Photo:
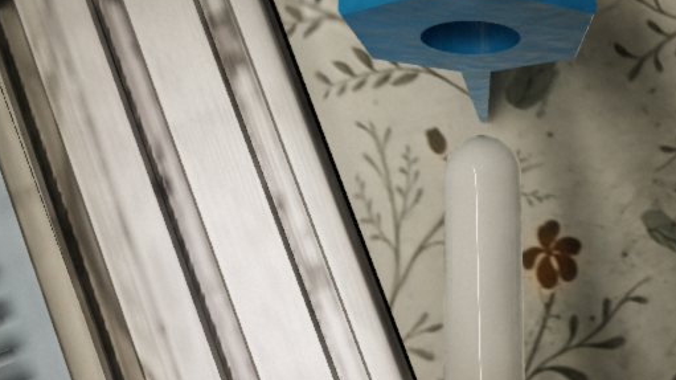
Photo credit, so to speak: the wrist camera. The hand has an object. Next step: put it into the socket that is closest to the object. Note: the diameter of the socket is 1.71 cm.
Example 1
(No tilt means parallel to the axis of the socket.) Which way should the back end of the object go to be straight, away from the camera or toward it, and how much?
Toward the camera, 8 degrees.
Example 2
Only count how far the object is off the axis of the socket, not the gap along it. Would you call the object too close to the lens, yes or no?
No
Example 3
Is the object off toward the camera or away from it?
away
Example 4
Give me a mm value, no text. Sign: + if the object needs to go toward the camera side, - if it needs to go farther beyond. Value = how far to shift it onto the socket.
2
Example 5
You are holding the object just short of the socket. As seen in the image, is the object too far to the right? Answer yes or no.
Yes
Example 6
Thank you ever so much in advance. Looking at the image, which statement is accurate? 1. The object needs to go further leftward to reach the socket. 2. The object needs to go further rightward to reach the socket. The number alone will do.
1
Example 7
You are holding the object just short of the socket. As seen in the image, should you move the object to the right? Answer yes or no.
No
